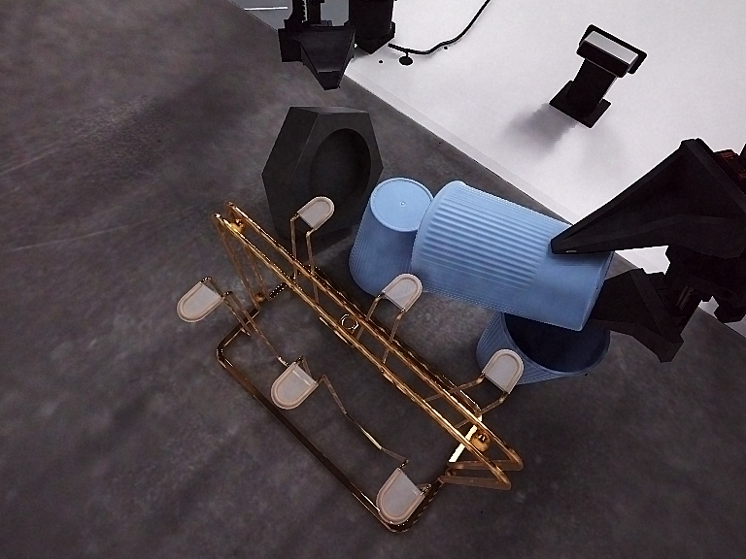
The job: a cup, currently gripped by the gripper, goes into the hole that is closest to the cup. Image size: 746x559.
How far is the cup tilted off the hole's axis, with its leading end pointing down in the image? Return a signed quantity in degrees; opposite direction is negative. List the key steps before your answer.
Leading end at x=442, y=238
50 mm back along its center line: x=507, y=258
If it were straight, that would be at x=505, y=261
The difference has a component of 2.8 px up in the image
At about 1.5 px/mm, that's 2.8 / 1.5 = 1.9 mm
Its back end leans asin(1.9 / 50) = 2° that way, so its leading end points down in the image
=> 2
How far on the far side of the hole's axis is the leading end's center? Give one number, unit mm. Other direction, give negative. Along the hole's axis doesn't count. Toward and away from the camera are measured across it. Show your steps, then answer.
Leading end at x=442, y=238, hole at x=341, y=175
Gap along the axis ≈ 136.1 mm
Pushed straight in, it lands at x=315, y=191
Its miss has a component of 20.5 px closer to the camera
Scale that way ≈ 0.74 px/mm
Offset = 20.5 / 0.74 = 27.7 mm
=> -27.7
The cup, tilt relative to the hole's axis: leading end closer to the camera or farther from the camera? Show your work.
If it were straight, the cup would be seen about 64° from end-on
It's seen about 66° from end-on
Its back end leans 66 - 64 = 2° farther from the camera, so its leading end points closer to the camera
=> Closer
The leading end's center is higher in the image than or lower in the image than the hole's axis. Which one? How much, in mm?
22.1 mm lower
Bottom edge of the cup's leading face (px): x=424, y=291
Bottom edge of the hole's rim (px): x=328, y=217
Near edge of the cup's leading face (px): x=416, y=231
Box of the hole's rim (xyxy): [308, 128, 370, 218]
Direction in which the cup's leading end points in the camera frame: [-0.79, -0.33, 0.51]
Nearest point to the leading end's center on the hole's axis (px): x=467, y=215
